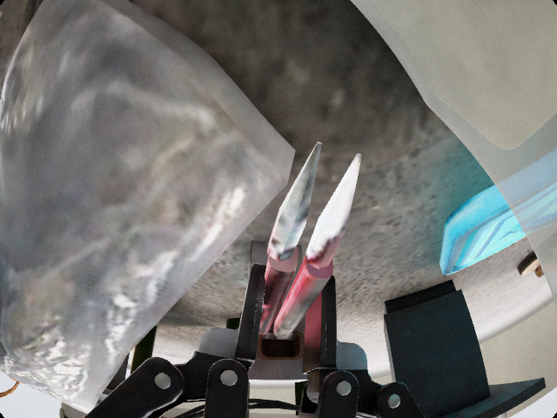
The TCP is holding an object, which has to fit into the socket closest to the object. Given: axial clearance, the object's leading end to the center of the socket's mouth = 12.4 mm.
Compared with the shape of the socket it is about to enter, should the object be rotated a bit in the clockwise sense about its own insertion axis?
No

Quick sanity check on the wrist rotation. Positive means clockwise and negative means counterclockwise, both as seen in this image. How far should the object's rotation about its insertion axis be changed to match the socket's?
-7°

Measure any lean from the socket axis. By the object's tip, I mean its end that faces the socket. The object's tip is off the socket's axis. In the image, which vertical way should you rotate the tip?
Up

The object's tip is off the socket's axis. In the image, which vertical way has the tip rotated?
Down

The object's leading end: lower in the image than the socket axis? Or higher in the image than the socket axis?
Higher

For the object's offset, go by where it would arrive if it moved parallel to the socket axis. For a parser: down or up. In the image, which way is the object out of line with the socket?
up
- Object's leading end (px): (272, 325)
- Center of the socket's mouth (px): (280, 344)
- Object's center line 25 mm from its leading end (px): (280, 306)
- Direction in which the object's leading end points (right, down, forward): [-0.19, 0.75, 0.64]
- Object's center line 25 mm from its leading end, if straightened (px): (280, 310)
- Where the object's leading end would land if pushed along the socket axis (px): (269, 330)
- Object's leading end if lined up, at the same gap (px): (285, 340)
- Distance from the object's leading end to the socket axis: 11 mm
